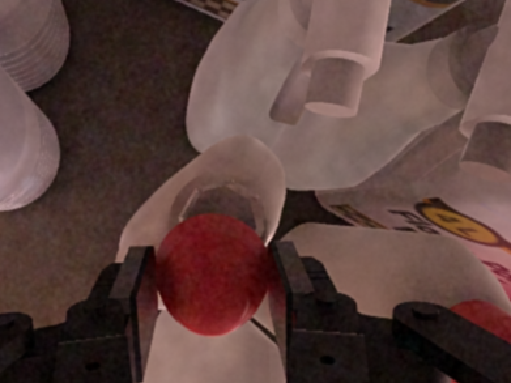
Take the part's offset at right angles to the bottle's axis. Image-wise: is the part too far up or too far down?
Too far down
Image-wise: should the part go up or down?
Up
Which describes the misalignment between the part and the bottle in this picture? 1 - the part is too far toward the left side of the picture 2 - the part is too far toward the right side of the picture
1
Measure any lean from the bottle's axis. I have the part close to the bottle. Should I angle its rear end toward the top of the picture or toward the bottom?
Top
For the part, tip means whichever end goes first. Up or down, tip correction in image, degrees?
Down 8.1°
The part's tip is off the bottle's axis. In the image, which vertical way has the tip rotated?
Up
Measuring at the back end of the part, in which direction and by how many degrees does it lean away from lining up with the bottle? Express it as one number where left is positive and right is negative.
+9.5°
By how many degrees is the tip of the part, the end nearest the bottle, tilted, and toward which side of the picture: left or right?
9.5° to the right
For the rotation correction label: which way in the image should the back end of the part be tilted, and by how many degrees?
Right, 9.5°
